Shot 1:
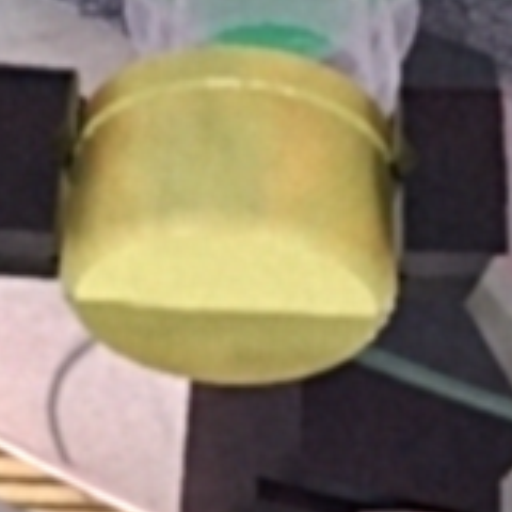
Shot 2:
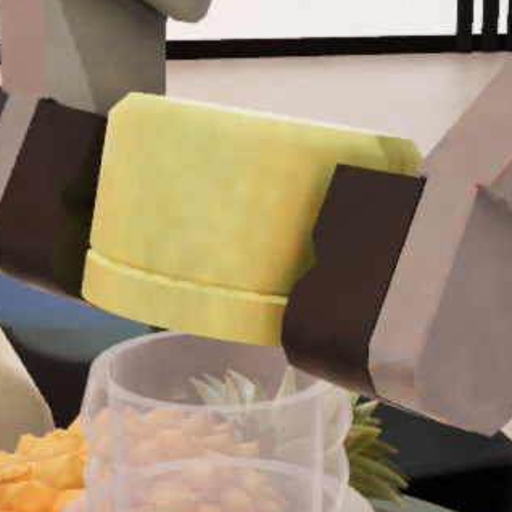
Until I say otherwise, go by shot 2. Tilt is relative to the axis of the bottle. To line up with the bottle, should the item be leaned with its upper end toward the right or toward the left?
Its upper end should be leaned toward the left.
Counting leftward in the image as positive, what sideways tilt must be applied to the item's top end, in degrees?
8°
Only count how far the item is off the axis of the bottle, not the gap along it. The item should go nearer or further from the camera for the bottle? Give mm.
Further, 2.0 mm.
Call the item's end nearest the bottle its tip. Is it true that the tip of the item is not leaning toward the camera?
No
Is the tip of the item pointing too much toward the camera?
Yes
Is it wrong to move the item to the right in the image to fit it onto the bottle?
Yes
